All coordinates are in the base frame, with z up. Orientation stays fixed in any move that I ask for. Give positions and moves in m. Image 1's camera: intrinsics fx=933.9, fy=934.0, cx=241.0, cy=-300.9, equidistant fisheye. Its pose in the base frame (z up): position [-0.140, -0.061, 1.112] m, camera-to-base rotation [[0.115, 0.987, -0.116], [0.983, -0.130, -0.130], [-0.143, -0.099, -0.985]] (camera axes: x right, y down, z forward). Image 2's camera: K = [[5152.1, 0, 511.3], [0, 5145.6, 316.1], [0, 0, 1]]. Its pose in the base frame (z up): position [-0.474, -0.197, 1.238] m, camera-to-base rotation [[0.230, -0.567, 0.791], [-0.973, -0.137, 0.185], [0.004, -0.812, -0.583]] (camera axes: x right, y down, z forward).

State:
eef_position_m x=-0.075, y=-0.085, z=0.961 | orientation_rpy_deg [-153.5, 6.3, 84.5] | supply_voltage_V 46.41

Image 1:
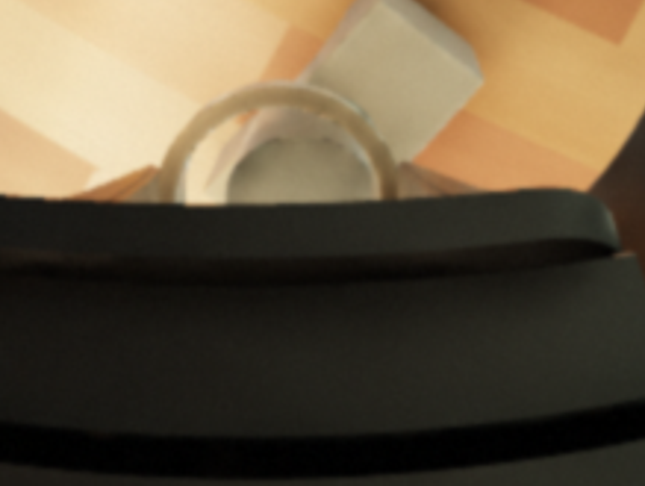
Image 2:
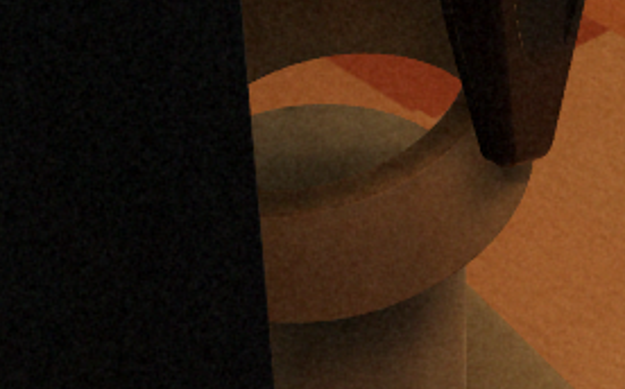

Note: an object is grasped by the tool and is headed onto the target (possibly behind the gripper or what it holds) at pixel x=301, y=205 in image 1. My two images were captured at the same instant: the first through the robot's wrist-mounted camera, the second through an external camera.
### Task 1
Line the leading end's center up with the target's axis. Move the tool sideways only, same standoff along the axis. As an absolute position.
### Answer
x=-0.069, y=-0.082, z=0.961
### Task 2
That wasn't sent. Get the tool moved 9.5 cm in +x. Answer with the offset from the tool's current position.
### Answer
x=0.095, y=0.000, z=0.000
